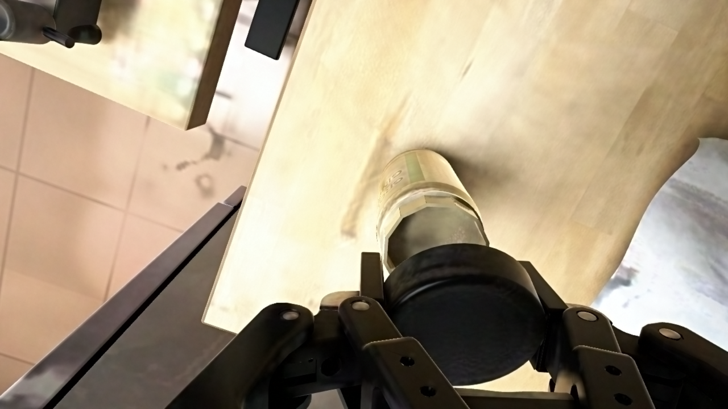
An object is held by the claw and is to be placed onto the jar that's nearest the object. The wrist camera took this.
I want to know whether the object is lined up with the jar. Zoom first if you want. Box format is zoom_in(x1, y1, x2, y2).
zoom_in(310, 90, 620, 400)
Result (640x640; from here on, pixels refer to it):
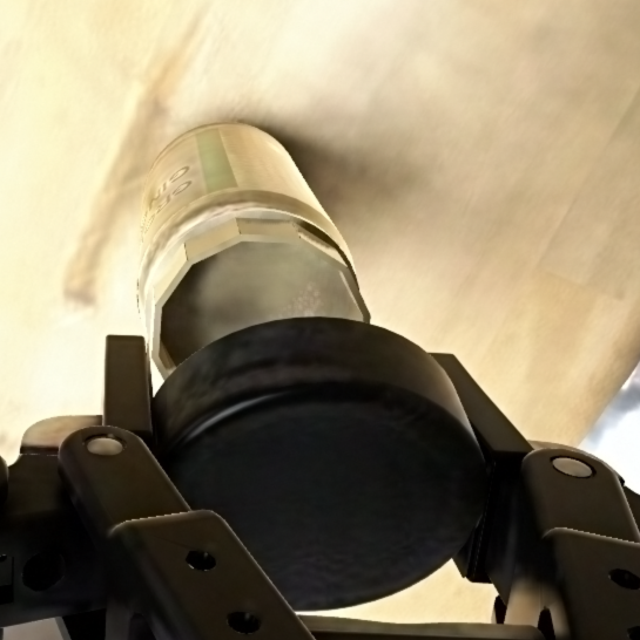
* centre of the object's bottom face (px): (298, 435)
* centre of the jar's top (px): (259, 337)
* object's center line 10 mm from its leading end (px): (308, 484)
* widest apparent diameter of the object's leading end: 317 px
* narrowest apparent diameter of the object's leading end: 226 px
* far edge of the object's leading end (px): (334, 535)
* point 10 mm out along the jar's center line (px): (266, 359)
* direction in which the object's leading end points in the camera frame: [0.02, -0.54, 0.84]
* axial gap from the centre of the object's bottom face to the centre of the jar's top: 38.0 mm
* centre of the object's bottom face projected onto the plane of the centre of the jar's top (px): (265, 336)
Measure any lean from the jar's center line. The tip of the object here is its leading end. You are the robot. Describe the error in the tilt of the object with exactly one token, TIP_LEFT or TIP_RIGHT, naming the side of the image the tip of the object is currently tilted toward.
TIP_RIGHT
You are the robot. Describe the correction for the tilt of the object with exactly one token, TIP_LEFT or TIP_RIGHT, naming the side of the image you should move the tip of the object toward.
TIP_LEFT
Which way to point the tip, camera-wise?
Away from the camera.
